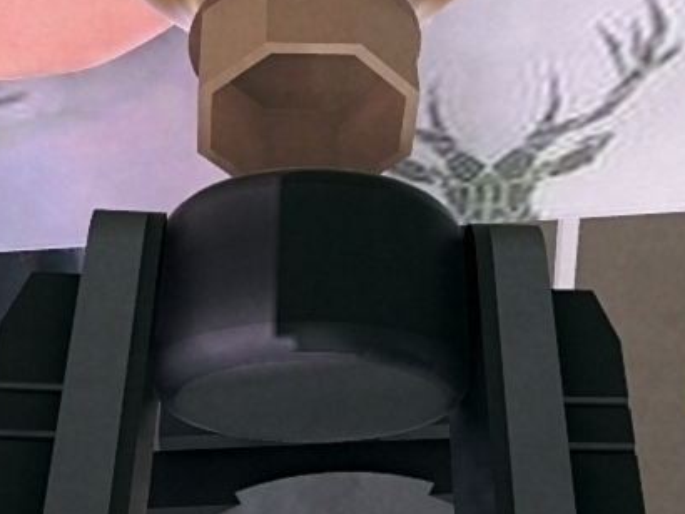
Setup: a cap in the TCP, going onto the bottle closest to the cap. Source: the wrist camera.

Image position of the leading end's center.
(313, 224)
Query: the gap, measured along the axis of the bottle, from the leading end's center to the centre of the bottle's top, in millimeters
11.0 mm
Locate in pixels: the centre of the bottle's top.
(306, 123)
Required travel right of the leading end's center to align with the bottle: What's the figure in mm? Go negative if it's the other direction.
-0.5
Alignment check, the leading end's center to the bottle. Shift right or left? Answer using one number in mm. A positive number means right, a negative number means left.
-0.5
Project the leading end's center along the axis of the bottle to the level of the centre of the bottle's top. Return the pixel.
(311, 141)
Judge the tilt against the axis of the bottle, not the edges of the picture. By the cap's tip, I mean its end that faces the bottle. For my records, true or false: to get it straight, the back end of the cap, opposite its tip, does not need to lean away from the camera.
True
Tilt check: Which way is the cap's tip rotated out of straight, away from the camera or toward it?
The tip is rotated 15° toward the camera.
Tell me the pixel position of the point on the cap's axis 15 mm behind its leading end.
(310, 375)
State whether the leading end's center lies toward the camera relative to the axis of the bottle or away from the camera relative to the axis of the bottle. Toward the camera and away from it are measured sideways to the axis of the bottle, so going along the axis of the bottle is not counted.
Away
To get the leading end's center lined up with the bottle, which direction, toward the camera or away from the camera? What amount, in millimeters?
Toward, 2.8 mm
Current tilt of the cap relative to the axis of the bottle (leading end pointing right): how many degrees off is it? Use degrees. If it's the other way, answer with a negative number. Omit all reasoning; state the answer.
+2
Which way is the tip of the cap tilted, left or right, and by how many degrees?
Right, 2 degrees
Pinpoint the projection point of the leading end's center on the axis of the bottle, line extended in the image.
(308, 206)
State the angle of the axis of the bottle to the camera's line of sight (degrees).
47°
